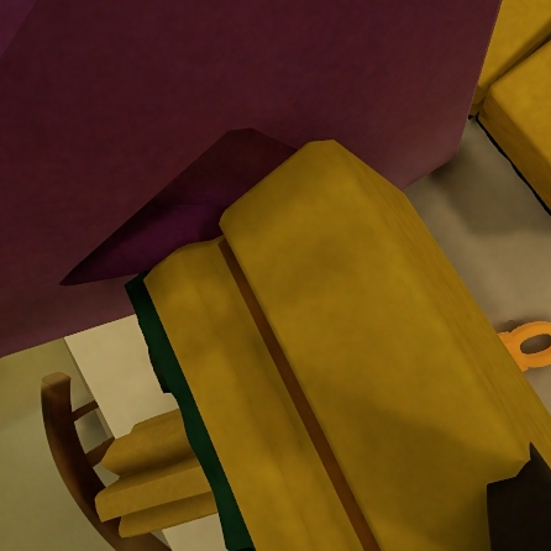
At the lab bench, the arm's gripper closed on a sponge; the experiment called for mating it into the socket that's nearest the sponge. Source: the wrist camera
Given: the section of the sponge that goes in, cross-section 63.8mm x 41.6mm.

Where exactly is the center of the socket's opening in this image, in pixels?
(256, 218)

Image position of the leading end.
(301, 222)

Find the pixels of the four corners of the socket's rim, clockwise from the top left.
(48, 290), (236, 120), (363, 180), (262, 249)

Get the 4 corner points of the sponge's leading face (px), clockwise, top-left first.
(119, 281), (310, 118), (400, 190), (299, 257)

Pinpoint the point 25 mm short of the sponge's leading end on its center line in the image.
(357, 322)

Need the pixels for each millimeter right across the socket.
4.4

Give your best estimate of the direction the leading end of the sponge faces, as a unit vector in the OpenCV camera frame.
[-0.48, -0.85, 0.22]

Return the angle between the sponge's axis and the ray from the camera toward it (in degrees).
74

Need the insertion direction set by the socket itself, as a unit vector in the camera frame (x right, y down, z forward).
[-0.50, -0.86, 0.14]

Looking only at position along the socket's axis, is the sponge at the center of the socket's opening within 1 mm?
No

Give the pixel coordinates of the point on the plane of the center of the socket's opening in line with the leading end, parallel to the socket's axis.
(288, 199)

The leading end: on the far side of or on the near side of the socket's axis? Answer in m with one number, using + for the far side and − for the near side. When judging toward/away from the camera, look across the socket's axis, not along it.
-0.0006

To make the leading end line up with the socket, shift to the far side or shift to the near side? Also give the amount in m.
0.0006 m to the far side

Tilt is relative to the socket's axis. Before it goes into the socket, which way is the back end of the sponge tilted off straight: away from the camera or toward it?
The back end is tilted 4° toward the camera.

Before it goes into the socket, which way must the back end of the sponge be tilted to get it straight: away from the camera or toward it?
The back end must be tilted 4° away from the camera.

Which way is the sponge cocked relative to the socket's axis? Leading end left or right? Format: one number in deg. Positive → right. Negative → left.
+1

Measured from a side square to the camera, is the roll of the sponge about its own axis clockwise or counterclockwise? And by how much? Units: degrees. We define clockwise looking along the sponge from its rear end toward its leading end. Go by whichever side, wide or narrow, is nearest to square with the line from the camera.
22° counterclockwise

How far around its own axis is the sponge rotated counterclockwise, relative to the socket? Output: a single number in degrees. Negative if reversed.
+1

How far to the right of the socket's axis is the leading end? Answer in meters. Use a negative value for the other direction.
+0.0087
